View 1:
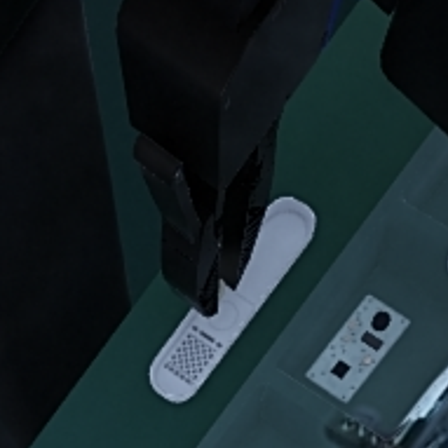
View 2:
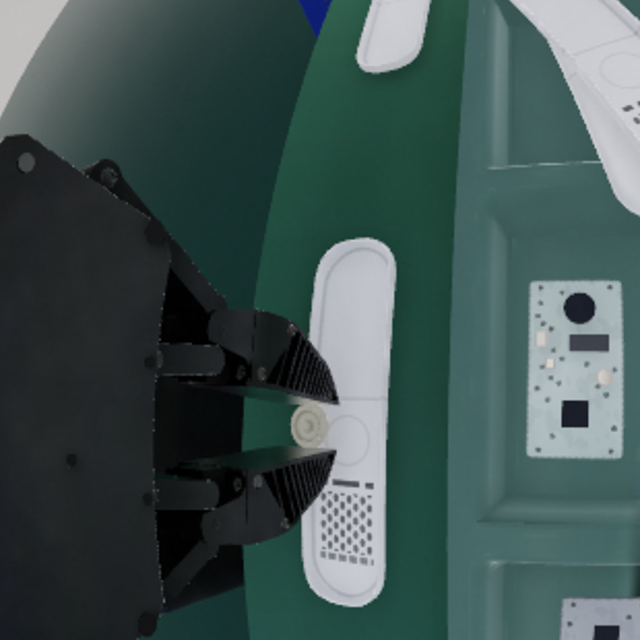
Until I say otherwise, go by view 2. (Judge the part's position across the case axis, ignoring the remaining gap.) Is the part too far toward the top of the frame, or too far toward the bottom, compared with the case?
Too far toward the bottom
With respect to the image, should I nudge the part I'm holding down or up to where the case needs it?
up
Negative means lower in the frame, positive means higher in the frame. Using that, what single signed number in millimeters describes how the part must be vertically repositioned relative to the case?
+3 mm
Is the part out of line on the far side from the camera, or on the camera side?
On the far side from the camera, 14 mm.
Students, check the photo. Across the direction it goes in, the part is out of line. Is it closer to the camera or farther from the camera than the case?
Farther
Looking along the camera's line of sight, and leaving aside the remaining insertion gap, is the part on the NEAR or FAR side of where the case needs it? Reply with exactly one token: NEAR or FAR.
FAR
